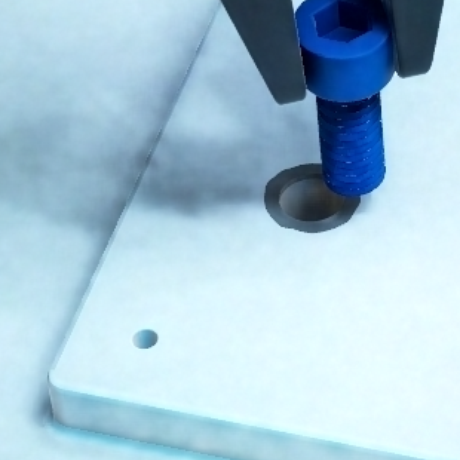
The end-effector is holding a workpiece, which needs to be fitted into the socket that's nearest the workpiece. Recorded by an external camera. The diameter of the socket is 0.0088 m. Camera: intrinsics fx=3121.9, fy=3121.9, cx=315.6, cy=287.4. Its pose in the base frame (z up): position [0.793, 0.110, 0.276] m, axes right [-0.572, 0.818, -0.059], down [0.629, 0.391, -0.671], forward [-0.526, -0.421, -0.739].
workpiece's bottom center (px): (354, 175)
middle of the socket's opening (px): (312, 197)
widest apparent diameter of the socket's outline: 66 px
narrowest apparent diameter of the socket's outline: 47 px
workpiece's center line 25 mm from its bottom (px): (344, 42)
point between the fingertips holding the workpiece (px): (355, 76)
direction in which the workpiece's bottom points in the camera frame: [0.06, 0.64, 0.77]
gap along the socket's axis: 5.3 mm
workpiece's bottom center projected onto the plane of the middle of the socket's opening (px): (356, 204)

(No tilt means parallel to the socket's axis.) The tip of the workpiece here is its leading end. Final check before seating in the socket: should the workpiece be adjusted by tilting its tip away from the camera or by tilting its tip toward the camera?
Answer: It should be adjusted by tilting its tip 3° toward the camera.

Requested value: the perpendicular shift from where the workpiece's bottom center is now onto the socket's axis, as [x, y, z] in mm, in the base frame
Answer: [2.1, -5.7, 0.0]

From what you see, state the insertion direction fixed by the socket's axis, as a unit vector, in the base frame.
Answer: [0.00, 0.00, -1.00]

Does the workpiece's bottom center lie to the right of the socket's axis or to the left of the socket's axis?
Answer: right

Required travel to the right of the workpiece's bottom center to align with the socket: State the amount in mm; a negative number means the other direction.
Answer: -5.8

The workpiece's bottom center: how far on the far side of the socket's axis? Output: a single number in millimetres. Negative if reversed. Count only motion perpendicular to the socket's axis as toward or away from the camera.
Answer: -1.8

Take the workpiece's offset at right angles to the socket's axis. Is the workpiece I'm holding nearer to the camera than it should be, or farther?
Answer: It's nearer than it should be.

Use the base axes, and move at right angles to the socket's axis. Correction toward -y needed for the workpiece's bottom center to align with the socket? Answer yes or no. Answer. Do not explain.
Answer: yes
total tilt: 3°
